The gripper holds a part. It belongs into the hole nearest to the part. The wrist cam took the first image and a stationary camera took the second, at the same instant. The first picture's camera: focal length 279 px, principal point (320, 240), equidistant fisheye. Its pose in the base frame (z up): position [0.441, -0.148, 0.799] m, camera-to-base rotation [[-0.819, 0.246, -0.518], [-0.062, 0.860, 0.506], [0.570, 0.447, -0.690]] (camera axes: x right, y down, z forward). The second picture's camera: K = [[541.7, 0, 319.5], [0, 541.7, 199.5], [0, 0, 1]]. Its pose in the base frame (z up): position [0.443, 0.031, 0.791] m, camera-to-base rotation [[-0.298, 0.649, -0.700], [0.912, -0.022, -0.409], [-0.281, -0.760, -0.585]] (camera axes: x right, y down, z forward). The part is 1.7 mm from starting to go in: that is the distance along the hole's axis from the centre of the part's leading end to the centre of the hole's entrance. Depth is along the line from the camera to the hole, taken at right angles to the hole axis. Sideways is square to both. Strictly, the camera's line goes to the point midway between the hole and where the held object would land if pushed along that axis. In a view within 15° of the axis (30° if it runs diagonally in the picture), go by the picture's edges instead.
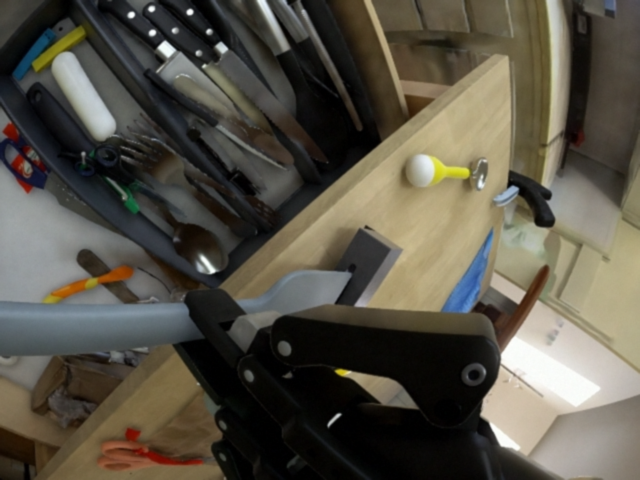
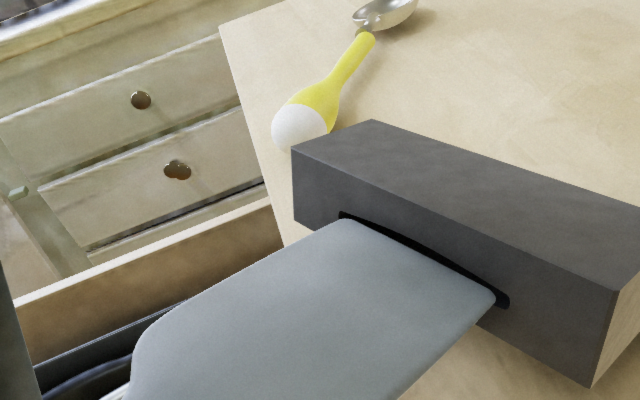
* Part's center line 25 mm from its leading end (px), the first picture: (314, 305)
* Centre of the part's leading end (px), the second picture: (414, 250)

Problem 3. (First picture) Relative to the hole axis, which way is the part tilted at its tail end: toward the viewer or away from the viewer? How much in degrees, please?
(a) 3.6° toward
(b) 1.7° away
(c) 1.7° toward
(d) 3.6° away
d

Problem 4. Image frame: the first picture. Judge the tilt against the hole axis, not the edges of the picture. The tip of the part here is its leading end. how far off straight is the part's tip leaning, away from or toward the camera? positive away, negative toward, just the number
-3.6°

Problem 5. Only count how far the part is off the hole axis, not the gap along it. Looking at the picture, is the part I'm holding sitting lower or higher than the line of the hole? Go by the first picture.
lower

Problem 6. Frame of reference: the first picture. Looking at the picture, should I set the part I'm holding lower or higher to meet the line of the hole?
higher
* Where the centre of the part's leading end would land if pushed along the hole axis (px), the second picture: (418, 248)

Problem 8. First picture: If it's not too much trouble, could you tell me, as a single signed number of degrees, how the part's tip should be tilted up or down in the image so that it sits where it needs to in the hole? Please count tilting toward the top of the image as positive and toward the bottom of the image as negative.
+4.5°

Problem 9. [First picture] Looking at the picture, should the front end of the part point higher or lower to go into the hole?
higher
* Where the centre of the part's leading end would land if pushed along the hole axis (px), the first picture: (335, 302)
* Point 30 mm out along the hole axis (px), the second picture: (335, 299)
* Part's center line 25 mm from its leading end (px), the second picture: (350, 296)
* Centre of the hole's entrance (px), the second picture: (412, 253)
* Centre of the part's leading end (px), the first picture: (334, 302)
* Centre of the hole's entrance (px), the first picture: (333, 298)
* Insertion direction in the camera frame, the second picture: [0.74, -0.32, 0.58]
